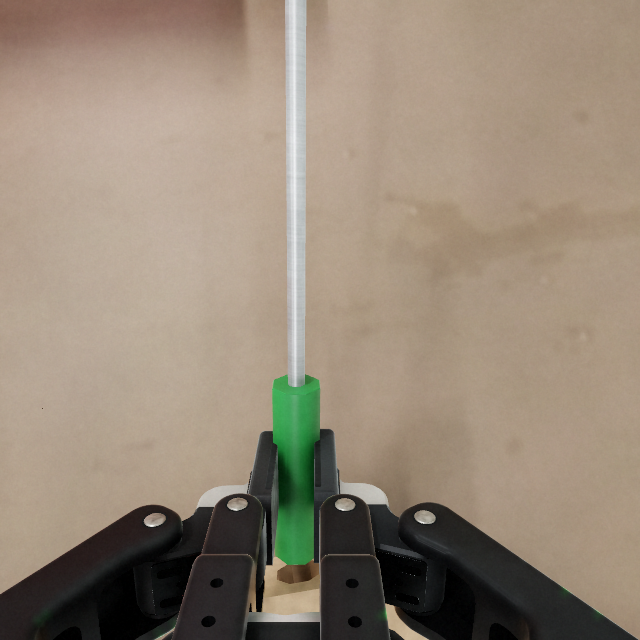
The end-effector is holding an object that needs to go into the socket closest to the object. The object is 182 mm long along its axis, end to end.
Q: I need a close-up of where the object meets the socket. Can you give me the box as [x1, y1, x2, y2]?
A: [160, 420, 380, 640]
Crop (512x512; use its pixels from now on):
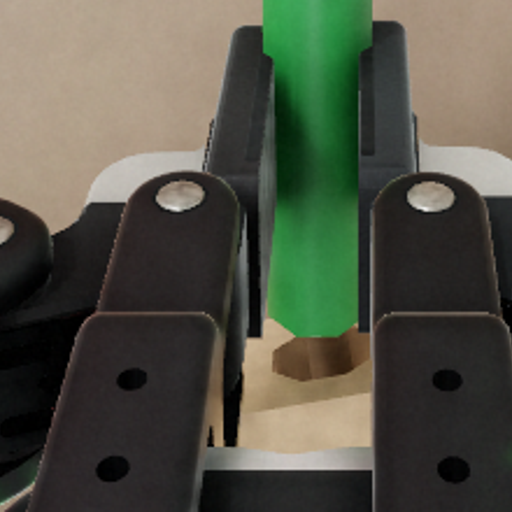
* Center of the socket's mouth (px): (324,351)
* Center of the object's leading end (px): (318,302)
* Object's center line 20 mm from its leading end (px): (317,182)
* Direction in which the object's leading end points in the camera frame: [-0.01, 0.95, 0.32]

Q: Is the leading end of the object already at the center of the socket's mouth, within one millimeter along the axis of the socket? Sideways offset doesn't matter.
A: No
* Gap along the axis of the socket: 9.0 mm
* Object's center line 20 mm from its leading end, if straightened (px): (295,164)
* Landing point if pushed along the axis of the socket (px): (328,364)

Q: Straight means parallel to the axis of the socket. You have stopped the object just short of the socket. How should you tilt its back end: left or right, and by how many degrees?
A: Left, 7°

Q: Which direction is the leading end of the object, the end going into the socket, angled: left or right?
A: left

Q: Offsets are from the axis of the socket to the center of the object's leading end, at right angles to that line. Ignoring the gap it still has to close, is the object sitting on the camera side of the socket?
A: Yes

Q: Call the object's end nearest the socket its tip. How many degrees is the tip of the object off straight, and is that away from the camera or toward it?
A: 18°, away from the camera

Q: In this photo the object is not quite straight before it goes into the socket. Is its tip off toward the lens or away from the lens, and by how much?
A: Away from the lens, 18°

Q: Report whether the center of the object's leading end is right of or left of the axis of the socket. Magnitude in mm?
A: 0.2 mm right
